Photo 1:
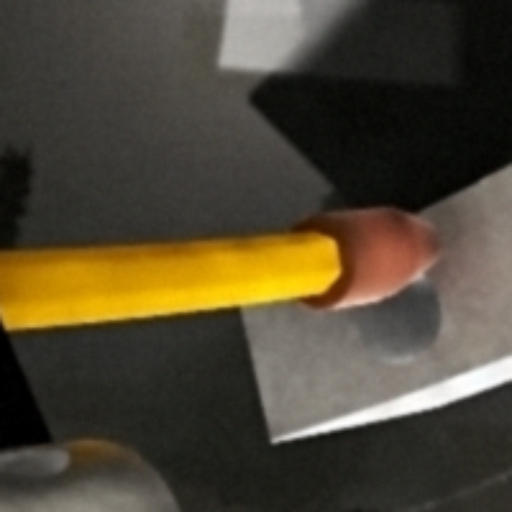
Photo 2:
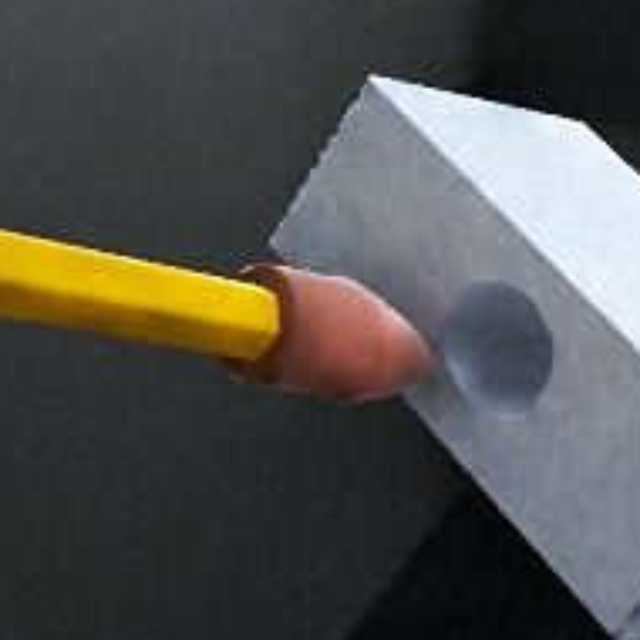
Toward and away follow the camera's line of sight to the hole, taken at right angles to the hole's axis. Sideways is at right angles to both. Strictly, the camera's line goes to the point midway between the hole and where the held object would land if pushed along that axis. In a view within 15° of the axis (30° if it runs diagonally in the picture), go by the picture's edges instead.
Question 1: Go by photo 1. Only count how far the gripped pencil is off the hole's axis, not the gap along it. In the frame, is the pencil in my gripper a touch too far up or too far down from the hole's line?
up

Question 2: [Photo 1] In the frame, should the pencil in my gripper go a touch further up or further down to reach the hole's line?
down

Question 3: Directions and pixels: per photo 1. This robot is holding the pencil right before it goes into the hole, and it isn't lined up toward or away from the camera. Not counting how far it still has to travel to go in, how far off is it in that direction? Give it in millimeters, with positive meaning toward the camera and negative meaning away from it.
+5.7 mm

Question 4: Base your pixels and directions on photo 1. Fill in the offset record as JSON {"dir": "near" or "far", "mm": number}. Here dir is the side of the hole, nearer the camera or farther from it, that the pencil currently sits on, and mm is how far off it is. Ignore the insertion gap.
{"dir": "near", "mm": 5.7}

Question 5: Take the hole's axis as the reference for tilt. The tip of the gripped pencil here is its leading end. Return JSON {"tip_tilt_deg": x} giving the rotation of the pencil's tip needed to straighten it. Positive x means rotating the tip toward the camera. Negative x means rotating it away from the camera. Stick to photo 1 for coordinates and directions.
{"tip_tilt_deg": 5}

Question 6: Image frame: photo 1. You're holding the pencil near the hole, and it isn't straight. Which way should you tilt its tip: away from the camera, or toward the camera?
toward

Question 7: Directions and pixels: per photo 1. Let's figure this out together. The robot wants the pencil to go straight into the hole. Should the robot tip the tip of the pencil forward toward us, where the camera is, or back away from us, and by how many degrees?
Forward toward us, 5 degrees.

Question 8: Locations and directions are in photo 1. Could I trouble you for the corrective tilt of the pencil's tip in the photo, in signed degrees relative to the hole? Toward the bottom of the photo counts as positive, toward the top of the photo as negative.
+2°

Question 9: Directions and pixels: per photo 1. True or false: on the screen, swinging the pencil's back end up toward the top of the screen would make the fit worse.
False
